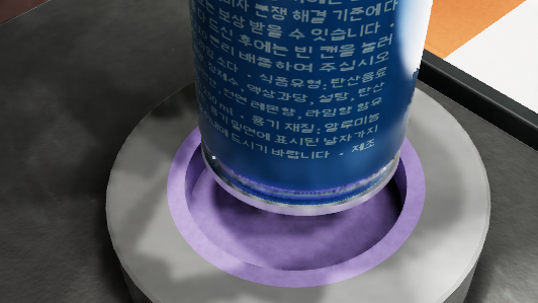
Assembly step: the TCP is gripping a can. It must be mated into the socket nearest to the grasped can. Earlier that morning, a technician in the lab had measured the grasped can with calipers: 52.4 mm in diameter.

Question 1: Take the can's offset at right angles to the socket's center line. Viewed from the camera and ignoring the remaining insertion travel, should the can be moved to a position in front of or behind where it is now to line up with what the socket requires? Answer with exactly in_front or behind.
in_front

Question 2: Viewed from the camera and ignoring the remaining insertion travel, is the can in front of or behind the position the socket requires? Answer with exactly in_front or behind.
behind

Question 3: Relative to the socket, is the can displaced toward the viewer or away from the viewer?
Away from the viewer

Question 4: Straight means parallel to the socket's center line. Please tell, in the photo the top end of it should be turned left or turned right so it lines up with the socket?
left

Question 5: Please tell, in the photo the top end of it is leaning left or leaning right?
right

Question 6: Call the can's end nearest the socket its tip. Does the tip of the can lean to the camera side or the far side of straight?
It leans to the camera side, by 4.3°.

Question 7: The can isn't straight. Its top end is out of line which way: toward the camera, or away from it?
away

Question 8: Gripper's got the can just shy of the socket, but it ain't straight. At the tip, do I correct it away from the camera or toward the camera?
Away

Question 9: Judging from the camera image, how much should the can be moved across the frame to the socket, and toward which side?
2 mm toward the left
